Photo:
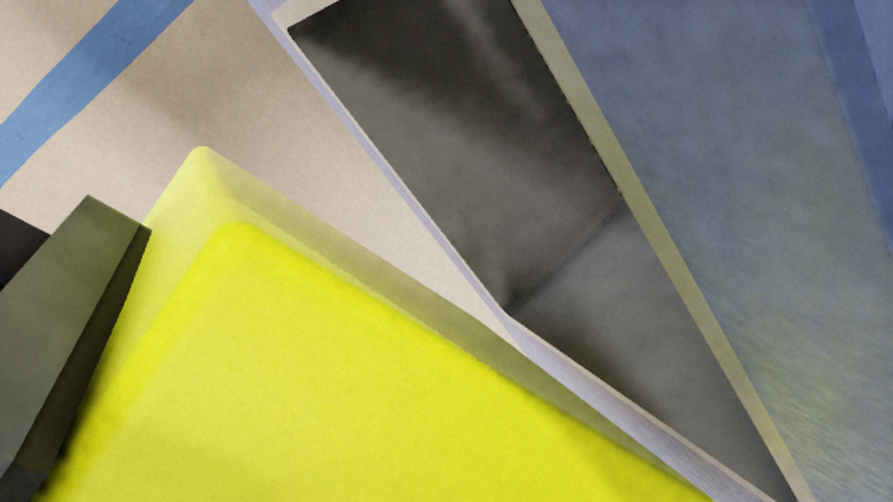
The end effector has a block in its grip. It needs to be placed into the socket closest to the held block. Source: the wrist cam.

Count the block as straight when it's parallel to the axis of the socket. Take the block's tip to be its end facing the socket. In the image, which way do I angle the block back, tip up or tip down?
Tip down
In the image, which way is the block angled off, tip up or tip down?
Tip up
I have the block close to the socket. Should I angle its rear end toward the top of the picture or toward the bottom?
Top
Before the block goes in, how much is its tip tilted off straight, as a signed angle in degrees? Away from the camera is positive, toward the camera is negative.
-7°
